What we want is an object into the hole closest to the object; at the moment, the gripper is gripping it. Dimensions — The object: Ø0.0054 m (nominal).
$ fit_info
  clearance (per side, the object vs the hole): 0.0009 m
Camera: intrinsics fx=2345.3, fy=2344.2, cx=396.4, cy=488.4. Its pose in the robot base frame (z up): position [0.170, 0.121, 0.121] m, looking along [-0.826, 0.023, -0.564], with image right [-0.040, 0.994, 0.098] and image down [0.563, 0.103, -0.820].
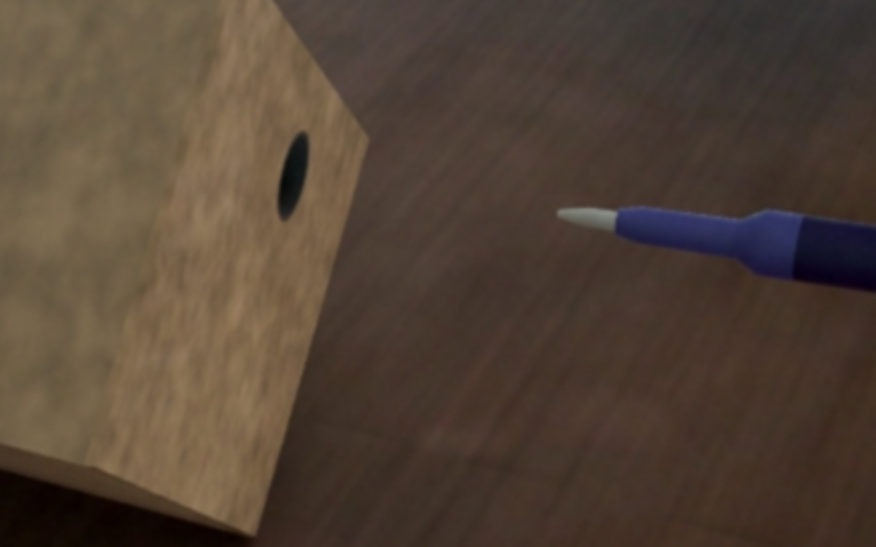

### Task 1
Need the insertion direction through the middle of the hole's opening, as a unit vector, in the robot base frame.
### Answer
[-0.27, -0.96, 0.00]
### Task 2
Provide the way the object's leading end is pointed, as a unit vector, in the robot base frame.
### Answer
[-0.27, -0.96, -0.10]
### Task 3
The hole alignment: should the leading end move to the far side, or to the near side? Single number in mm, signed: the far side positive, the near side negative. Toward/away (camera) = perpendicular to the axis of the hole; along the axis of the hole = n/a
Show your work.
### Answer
Leading end at (558, 213), hole at (293, 176)
Gap along the axis ≈ 23.7 mm
Pushed straight in, it lands at (289, 149)
Its miss has a component of 10.1 px to the near side
Scale that way ≈ 3.25 px/mm
Offset = 10.1 / 3.25 = 3.1 mm
Answer: 3.1
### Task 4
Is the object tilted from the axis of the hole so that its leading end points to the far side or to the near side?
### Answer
Far side
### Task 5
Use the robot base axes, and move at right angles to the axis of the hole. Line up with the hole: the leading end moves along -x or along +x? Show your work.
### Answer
Move toward the bottom of the picture ≈ 2.1 mm, along [0.45, -0.13, -0.88]
Move to the far side ≈ 3.1 mm, along [-0.85, 0.24, -0.47]
x: 2.1 × 0.45 + 3.1 × -0.85 = -1.7 mm
Answer: -x
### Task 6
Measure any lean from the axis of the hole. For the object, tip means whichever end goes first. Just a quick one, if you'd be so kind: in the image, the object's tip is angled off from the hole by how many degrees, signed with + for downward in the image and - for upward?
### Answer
+5°
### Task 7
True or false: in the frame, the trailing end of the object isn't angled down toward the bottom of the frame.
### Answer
True
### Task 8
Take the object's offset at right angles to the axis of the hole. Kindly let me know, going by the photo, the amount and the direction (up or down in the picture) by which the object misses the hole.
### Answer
Up, 2.1 mm
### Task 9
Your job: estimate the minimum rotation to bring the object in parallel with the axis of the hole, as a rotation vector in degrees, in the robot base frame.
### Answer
[-5, 2, 0]
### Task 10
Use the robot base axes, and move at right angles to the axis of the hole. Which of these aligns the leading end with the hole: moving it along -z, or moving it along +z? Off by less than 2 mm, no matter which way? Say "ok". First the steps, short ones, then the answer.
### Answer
Move toward the bottom of the picture ≈ 2.1 mm, along [0.45, -0.13, -0.88]
Move to the far side ≈ 3.1 mm, along [-0.85, 0.24, -0.47]
z: 2.1 × -0.88 + 3.1 × -0.47 = -3.3 mm
Answer: -z
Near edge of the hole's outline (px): (282, 173)
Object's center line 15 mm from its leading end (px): (737, 239)
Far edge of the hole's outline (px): (304, 178)
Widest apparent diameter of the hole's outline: 84 px
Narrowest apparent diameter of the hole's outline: 23 px
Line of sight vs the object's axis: 78°
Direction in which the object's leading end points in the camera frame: [-0.95, -0.17, 0.26]
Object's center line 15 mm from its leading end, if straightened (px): (735, 255)
